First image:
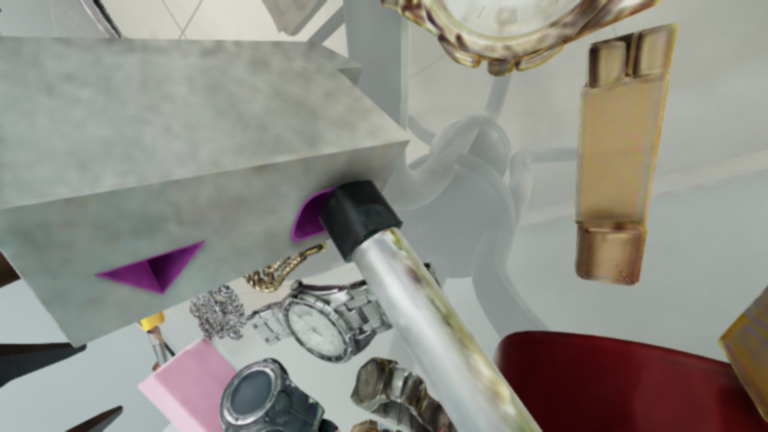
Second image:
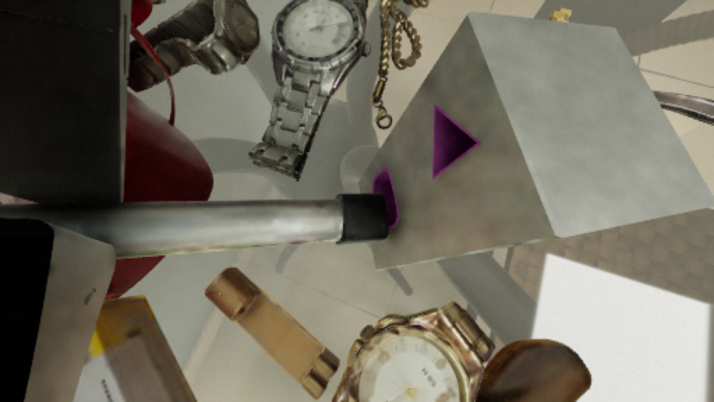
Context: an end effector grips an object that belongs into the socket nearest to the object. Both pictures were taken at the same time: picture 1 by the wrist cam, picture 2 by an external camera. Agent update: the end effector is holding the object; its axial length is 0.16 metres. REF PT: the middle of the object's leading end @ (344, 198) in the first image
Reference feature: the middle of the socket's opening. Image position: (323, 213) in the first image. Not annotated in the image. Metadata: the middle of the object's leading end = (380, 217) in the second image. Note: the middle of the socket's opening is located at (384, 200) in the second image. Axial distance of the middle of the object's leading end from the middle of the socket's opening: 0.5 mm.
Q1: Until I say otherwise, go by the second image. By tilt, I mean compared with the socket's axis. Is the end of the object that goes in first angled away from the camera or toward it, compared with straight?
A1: away
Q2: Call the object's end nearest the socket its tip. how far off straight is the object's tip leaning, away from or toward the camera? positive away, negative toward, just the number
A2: +5°
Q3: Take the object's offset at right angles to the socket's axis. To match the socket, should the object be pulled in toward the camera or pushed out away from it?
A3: Pulled in
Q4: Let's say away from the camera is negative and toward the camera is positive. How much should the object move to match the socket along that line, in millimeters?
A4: +4 mm
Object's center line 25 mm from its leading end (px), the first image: (400, 282)
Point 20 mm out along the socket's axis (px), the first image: (374, 274)
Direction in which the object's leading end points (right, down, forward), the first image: [-0.54, -0.76, 0.36]
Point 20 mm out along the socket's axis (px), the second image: (318, 208)
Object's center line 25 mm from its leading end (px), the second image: (300, 221)
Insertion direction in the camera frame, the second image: [0.95, -0.11, 0.28]
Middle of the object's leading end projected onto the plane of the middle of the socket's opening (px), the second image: (381, 217)
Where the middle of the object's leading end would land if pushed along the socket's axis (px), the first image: (343, 196)
